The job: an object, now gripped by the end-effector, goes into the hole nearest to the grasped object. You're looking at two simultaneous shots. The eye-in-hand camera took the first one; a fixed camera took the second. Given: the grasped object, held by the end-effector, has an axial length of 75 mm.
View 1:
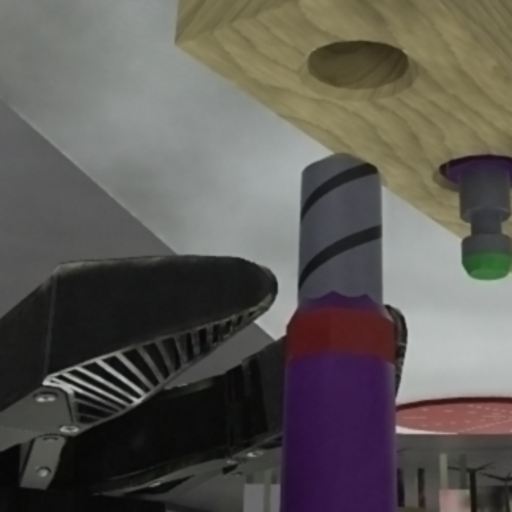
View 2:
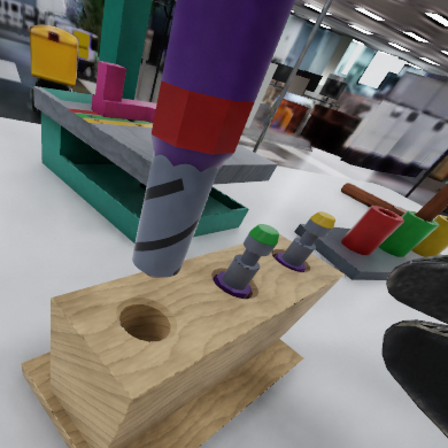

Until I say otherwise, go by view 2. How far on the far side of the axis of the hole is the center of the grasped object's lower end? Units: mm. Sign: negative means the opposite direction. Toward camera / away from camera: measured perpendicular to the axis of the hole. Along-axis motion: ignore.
-4
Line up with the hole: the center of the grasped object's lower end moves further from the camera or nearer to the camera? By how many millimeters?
4 mm further
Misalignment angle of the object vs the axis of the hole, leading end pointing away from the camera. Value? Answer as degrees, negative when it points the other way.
1
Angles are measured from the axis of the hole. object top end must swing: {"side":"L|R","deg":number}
{"side":"R","deg":3}
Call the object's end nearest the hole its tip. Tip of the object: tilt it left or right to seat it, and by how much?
Left by 3°
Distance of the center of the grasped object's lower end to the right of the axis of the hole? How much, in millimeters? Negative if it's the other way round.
-3
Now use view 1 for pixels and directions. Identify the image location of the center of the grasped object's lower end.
(341,158)
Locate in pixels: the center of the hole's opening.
(357,72)
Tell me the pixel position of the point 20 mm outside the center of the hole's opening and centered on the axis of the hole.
(357,186)
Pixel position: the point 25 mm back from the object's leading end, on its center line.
(339,317)
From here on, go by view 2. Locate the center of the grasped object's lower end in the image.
(153,273)
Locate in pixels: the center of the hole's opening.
(146,318)
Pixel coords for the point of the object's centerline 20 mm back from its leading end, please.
(180,179)
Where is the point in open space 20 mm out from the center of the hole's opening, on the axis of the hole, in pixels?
(170,259)
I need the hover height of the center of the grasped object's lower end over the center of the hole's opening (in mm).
17
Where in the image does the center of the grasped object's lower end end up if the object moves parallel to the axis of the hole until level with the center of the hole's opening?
(135,322)
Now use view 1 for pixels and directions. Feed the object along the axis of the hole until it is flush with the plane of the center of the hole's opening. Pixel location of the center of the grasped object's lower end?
(342,60)
